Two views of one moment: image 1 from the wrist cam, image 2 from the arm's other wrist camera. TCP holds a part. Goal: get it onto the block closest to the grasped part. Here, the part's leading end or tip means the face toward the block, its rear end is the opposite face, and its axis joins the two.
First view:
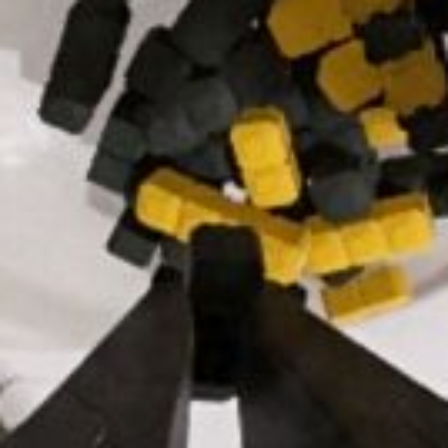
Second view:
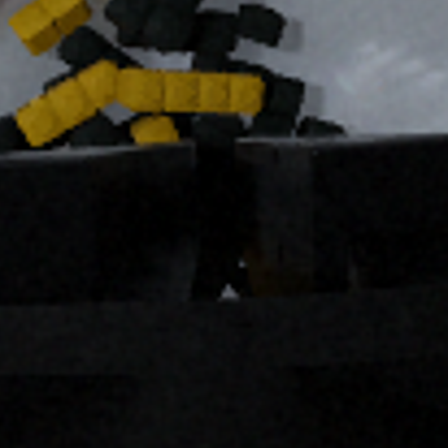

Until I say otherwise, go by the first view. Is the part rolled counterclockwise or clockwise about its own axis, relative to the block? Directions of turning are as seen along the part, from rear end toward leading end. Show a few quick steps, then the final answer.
Across its leading end, its midline runs from x=178, y=297 to x=245, y=301
Matched to the block, that would run from x=179, y=308 to x=245, y=290
So it's rolled about 25° clockwise
=> clockwise

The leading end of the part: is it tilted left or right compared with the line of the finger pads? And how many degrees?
0°

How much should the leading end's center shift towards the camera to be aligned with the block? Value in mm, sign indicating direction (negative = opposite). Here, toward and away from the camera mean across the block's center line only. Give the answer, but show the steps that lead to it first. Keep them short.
The first view: leading end at x=212, y=299, block at x=263, y=168
The second view: leading end at x=216, y=181, block at x=167, y=156
Let g be the gap along the axis, d the offset away from the first view's camera, and s the offset to the right in the first view
s ≈ -1.7 mm
In the first view it looks 17.1 mm out along the axis: 0.52 g + 0.85 d + 0.01 s = 17.1
In the second view it looks 8.9 mm out along the axis: 0.26 g - 0.55 d - 0.8 s = 8.9
Solving: g = 31.2 mm, d = 1.0 mm
=> 1.0

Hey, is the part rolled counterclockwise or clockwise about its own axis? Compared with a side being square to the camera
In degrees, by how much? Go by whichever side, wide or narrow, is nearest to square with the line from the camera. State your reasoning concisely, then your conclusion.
Across its leading end, its midline runs from x=178, y=297 to x=245, y=301
Square to the camera, that would run from x=178, y=303 to x=246, y=295
So it's rolled about 13° clockwise
=> 13° clockwise

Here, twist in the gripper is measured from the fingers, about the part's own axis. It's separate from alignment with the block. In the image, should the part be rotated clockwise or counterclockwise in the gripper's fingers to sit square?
counterclockwise

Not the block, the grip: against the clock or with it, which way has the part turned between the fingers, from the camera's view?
with

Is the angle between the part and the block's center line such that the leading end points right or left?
left

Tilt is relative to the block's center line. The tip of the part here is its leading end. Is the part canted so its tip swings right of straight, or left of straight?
Left
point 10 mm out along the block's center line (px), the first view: x=253, y=204
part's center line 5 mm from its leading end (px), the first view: x=214, y=326
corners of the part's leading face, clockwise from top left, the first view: x=190, y=221, x=262, y=226, x=230, y=367, x=166, y=363
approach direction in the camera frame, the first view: [0.22, -0.47, 0.86]
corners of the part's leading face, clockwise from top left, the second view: x=193, y=111, x=245, y=113, x=240, y=250, x=188, y=248
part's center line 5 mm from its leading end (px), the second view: x=216, y=187
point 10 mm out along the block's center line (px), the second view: x=178, y=165
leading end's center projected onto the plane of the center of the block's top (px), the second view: x=176, y=151
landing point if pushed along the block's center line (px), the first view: x=250, y=171
